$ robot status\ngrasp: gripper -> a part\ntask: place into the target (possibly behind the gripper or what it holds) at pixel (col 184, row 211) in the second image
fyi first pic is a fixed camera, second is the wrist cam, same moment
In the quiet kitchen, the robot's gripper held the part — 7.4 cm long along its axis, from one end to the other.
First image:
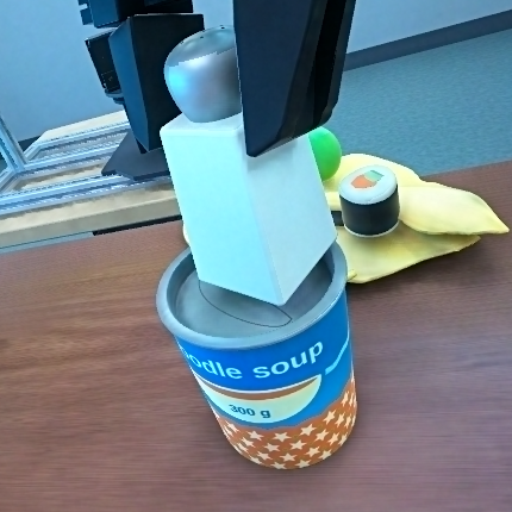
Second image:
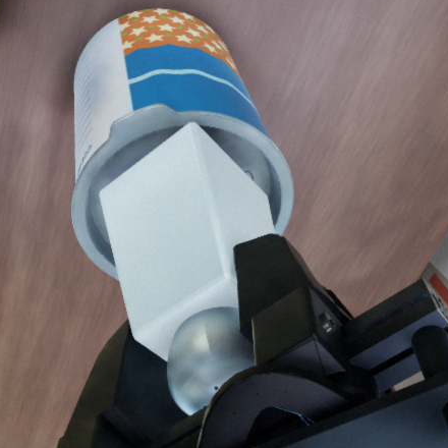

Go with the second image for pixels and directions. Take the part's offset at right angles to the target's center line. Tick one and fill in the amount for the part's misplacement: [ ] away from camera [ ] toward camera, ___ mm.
Toward camera, 8 mm
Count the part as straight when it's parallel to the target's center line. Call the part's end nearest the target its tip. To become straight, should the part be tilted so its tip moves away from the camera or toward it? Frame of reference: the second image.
It should be tilted so its tip moves away from the camera.
